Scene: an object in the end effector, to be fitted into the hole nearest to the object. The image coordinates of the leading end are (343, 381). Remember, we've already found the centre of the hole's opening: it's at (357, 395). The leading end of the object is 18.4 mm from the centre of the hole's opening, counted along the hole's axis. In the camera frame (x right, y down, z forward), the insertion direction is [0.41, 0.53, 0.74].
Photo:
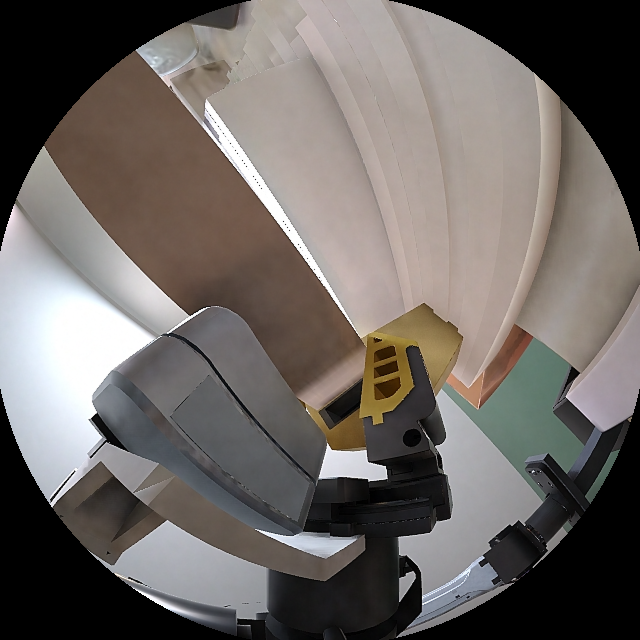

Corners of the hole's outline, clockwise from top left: (324, 409), (378, 365), (391, 379), (334, 424)
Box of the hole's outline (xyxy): [324, 365, 391, 424]
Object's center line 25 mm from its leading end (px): (324, 363)
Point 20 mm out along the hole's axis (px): (349, 387)
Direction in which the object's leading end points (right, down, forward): [0.51, 0.61, 0.61]
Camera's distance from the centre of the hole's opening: 16.4 cm
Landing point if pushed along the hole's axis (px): (351, 389)
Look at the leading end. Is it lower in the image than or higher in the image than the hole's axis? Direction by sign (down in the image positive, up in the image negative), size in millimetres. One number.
-5
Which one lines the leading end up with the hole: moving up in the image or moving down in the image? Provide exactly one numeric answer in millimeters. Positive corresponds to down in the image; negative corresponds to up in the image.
5
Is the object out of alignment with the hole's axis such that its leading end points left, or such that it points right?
Right
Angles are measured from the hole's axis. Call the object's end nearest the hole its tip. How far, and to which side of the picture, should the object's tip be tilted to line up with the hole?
7° to the left
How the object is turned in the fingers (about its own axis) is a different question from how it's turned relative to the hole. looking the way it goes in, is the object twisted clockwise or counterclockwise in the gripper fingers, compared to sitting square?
counterclockwise
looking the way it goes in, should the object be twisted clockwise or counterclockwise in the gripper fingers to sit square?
clockwise
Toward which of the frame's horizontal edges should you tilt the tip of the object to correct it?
Toward the top edge
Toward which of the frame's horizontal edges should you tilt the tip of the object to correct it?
Toward the top edge
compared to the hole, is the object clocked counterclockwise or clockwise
clockwise
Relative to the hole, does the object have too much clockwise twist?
Yes.
